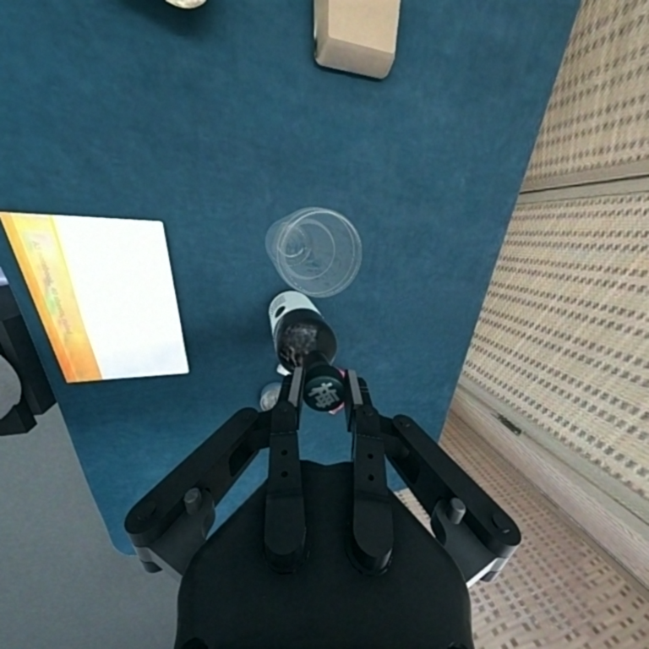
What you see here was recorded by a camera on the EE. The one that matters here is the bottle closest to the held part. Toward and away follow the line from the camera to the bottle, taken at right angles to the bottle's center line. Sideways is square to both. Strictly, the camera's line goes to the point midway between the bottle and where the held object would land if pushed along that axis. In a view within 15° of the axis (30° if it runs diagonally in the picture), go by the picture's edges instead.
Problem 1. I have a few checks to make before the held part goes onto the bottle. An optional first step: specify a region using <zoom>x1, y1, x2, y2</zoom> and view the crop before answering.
<zoom>260, 310, 360, 410</zoom>
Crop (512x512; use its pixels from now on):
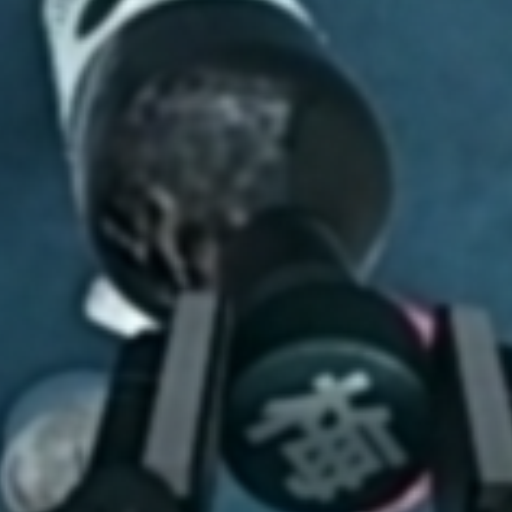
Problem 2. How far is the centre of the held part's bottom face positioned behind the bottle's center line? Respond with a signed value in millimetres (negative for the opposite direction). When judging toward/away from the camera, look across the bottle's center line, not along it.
-11.5
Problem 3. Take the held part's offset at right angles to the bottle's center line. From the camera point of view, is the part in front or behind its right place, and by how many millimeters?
In front, 11.5 mm
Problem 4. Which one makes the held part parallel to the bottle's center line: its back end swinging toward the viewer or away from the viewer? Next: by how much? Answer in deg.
6° away
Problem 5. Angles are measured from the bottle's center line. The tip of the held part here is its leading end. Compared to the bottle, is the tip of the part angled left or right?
Right.
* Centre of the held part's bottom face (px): [327, 369]
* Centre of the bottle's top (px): [301, 325]
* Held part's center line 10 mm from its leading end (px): [327, 413]
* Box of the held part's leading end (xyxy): [224, 279, 431, 454]
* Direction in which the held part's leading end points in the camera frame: [-0.01, -0.36, 0.93]
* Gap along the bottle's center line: 28.0 mm
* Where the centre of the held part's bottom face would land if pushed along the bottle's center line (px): [282, 270]
